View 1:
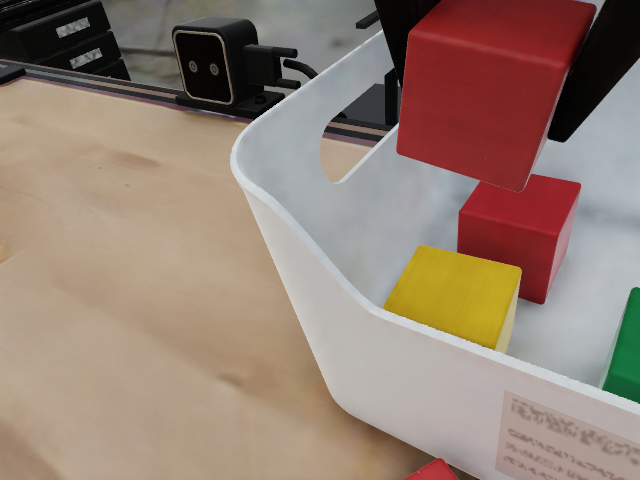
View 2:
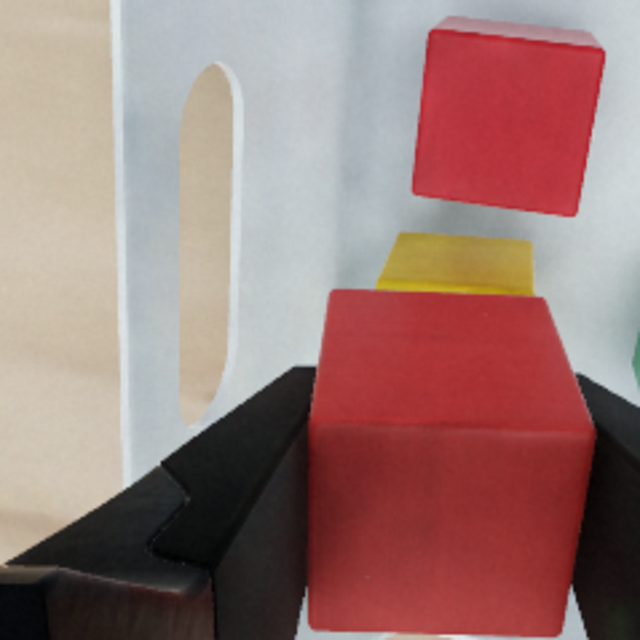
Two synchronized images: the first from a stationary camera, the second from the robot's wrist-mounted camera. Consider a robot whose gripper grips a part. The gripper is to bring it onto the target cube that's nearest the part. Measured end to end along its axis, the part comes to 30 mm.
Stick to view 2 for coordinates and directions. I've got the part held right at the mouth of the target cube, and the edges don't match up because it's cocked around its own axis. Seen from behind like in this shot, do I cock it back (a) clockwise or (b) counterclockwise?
b
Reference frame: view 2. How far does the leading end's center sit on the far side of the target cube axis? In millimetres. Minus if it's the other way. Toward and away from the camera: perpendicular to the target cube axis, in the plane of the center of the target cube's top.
-15.5
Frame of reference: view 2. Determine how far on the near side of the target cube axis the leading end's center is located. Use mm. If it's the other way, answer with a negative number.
15.5
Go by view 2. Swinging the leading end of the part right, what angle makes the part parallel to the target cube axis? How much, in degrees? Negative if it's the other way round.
10
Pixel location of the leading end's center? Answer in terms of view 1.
[476, 140]
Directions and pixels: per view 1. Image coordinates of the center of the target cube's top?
[452, 288]
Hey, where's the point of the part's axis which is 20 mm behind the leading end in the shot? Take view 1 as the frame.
[494, 63]
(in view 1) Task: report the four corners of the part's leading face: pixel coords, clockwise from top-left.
[440, 95], [553, 126], [521, 196], [393, 155]
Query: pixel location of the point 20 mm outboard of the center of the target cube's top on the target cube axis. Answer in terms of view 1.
[454, 229]
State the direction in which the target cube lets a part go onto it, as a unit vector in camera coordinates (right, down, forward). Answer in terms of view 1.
[0.13, 0.77, 0.62]
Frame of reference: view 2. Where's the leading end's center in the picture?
[431, 381]
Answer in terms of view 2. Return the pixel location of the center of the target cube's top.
[450, 357]
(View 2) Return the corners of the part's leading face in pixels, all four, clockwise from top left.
[328, 284], [547, 292], [523, 468], [325, 462]
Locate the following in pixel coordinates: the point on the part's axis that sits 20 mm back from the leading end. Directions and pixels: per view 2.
[439, 476]
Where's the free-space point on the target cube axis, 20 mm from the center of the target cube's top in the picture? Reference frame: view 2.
[440, 414]
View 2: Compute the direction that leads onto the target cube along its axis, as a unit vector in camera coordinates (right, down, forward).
[0.15, -0.30, 0.94]
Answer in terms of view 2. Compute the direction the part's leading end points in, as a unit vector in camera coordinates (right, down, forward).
[-0.01, -0.37, 0.93]
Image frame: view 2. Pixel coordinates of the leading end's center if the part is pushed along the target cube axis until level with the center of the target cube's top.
[452, 282]
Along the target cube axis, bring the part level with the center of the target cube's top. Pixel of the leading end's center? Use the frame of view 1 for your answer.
[468, 252]
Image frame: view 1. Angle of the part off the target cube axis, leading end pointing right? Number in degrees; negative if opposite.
-8
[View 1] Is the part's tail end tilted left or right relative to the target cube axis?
right
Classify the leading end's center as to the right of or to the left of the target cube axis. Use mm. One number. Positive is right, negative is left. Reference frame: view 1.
3.8
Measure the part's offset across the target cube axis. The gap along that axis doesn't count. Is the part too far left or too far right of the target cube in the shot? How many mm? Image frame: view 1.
Right, 3.8 mm
